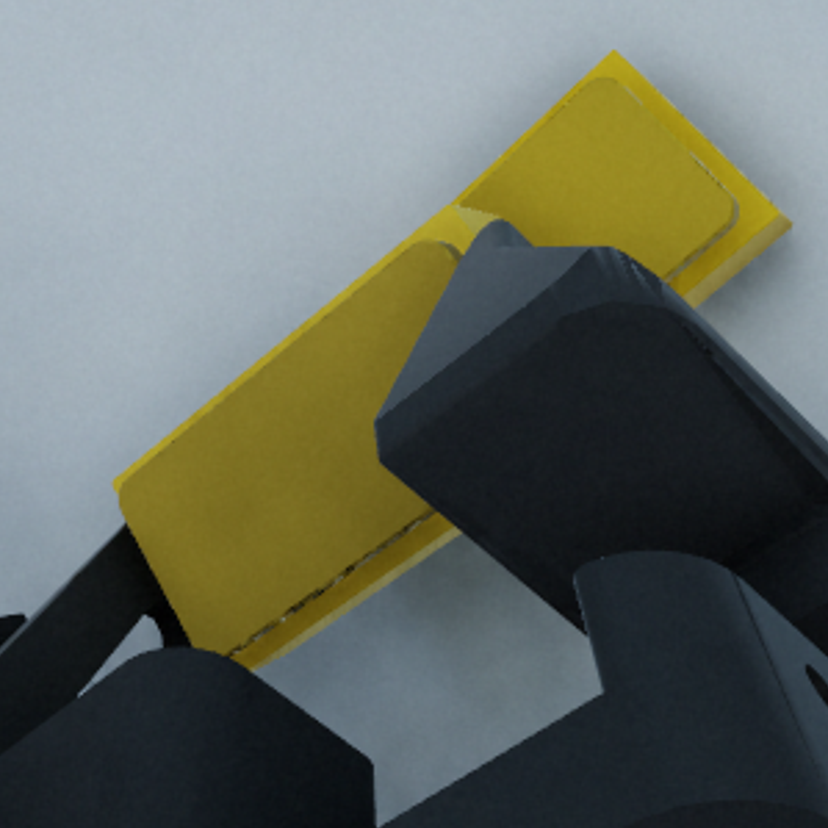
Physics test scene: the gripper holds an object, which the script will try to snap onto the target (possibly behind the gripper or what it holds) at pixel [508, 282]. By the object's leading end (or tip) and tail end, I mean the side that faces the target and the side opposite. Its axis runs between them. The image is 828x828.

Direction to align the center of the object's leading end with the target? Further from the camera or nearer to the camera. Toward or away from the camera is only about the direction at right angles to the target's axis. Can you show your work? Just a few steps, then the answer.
Leading end at (389, 439), target at (508, 282)
Gap along the axis ≈ 2.4 mm
Pushed straight on, it lands at (396, 438)
Its miss has a component of 127.0 px further from the camera
Scale that way ≈ 6.69 px/mm
Offset = 127.0 / 6.69 = 19.0 mm
Answer: nearer
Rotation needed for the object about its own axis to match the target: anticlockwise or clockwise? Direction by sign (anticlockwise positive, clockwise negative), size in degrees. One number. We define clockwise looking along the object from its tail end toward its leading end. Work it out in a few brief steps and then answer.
Across its leading end, its midline runs from (330, 348) to (453, 538)
Matched to the target, that would run from (325, 352) to (459, 533)
So it's rolled about 4° clockwise
Answer: 4
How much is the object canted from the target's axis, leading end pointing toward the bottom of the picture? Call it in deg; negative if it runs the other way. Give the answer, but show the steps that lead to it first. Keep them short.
Leading end at (389, 439)
20 mm back along its center line: (327, 454)
If it were straight, that would be at (326, 453)
The difference has a component of 1.3 px toward the bottom of the picture
At about 8.05 px/mm, that's 1.3 / 8.05 = 0.2 mm
Its tail end leans asin(0.2 / 20) = 1° that way, so its leading end points toward the top of the picture
Answer: -1
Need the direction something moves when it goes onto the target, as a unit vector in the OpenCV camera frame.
[0.50, 0.10, 0.86]
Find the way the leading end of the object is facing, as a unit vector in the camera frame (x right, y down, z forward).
[0.49, 0.09, 0.87]
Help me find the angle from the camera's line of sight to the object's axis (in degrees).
24°
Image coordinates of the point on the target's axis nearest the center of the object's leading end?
(503, 281)
